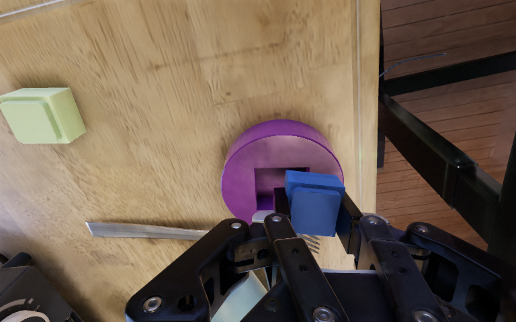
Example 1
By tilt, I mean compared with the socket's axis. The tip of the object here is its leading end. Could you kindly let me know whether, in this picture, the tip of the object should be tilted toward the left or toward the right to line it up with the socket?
The tip should be tilted toward the right.

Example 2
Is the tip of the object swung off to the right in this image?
No.

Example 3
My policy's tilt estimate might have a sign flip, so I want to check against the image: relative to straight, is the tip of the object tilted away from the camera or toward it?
The tip is tilted away from the camera.

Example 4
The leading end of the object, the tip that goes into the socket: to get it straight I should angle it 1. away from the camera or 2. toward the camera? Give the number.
2

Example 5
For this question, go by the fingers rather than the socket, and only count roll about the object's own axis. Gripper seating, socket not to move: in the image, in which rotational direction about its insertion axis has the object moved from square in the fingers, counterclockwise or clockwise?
Clockwise

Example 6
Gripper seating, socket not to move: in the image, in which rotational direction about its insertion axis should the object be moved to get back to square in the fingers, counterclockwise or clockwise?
Counterclockwise

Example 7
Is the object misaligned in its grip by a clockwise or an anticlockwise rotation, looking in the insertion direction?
Clockwise

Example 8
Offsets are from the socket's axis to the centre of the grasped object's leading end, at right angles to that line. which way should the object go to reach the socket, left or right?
left

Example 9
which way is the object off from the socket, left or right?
right

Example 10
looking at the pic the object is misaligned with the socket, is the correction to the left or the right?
to the left

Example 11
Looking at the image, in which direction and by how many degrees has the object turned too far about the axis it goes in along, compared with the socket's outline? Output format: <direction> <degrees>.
clockwise 8

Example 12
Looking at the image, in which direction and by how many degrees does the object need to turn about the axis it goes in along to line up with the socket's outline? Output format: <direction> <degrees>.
counterclockwise 8
